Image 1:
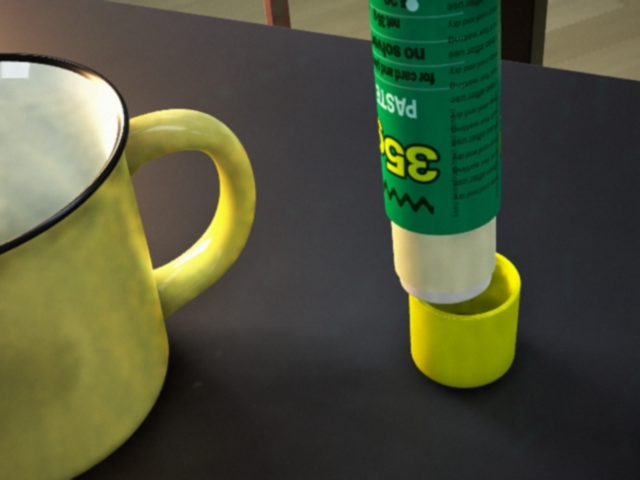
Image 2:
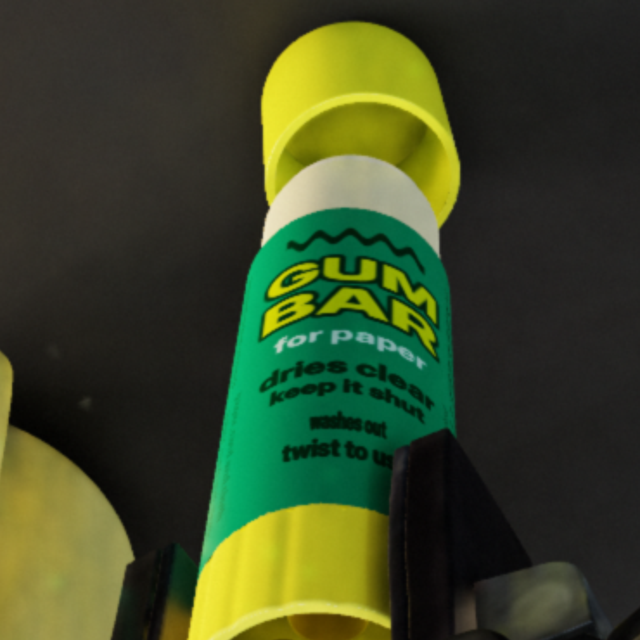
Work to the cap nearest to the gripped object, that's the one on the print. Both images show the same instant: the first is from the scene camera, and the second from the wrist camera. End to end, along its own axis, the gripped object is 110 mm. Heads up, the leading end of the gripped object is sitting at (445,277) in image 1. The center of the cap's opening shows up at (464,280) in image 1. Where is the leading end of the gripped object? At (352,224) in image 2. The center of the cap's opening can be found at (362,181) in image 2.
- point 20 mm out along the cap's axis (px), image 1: (465,224)
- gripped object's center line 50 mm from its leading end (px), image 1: (438,111)
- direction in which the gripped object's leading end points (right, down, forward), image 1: [0.11, 0.83, 0.54]
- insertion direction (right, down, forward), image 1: [0.08, 0.77, 0.63]
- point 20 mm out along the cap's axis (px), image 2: (372,247)
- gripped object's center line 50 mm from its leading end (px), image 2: (341,397)
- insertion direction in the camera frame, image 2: [-0.07, -0.53, 0.85]
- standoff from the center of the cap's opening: 3.7 mm
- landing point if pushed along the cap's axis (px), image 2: (350,212)
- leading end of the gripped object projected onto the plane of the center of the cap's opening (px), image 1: (445,287)
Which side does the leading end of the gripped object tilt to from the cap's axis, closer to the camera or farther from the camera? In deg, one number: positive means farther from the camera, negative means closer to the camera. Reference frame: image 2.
3.9
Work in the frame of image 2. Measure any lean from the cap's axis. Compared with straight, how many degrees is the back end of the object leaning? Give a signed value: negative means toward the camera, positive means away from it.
-3.9°
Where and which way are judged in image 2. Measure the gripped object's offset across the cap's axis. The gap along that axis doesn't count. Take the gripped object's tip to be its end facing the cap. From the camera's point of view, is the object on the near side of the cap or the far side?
The far side.
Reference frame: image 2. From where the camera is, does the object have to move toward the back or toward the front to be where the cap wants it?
front
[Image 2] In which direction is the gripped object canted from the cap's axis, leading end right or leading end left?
right
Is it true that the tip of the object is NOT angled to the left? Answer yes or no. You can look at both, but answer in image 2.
yes
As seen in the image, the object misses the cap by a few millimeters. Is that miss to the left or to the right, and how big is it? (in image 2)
To the left, 2.6 mm
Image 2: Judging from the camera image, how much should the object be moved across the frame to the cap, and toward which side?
2.6 mm toward the right
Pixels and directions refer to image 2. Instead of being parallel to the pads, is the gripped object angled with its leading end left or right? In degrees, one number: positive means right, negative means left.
0.4
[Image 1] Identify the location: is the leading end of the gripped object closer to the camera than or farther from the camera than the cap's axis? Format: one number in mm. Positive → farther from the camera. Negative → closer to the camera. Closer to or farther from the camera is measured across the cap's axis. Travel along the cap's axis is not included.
-3.2
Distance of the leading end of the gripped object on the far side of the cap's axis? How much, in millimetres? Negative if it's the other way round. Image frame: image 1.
-3.2
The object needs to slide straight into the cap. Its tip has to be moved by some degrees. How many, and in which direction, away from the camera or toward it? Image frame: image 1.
5.9 degrees, away from the camera.
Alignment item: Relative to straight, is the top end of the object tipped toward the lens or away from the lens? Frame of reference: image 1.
The top end is tipped 5.9° away from the lens.
